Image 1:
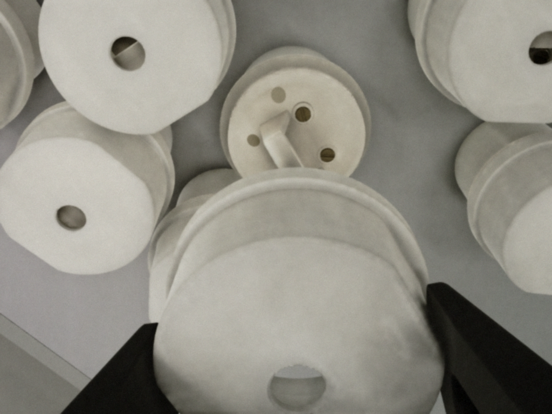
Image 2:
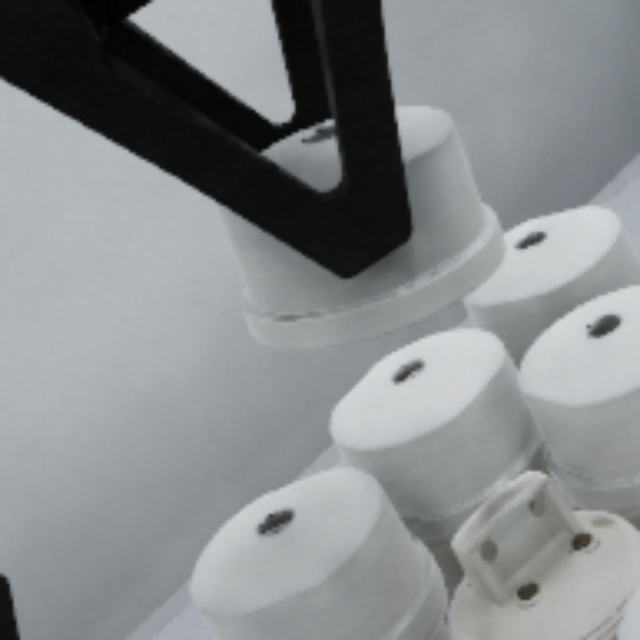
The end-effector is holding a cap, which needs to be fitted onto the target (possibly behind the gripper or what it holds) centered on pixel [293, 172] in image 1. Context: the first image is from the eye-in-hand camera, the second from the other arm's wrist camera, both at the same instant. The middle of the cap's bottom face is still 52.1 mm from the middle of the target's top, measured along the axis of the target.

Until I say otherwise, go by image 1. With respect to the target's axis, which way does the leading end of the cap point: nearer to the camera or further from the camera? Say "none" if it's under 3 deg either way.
further
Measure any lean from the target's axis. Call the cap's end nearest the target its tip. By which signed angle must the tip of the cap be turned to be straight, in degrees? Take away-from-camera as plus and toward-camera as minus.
-8°
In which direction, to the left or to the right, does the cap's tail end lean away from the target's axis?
left
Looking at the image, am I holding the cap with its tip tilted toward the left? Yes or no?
No
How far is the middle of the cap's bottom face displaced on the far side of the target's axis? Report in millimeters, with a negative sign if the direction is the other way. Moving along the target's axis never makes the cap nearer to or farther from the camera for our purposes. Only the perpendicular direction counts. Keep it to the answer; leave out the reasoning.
0.2
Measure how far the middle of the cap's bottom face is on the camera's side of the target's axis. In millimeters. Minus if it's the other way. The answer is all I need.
-0.2
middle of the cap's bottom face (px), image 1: [296, 287]
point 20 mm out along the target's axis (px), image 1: [297, 207]
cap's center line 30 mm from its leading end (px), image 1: [297, 385]
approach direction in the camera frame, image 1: [-0.02, -0.49, 0.87]
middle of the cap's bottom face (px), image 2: [378, 285]
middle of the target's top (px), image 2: [495, 502]
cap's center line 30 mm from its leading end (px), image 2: [327, 139]
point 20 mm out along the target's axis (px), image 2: [453, 423]
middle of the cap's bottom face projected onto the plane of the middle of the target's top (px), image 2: [492, 498]
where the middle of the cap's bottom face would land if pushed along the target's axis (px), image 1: [286, 174]
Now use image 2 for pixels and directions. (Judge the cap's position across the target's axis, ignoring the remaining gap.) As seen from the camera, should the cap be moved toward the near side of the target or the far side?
near
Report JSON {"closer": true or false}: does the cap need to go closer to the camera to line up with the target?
{"closer": true}
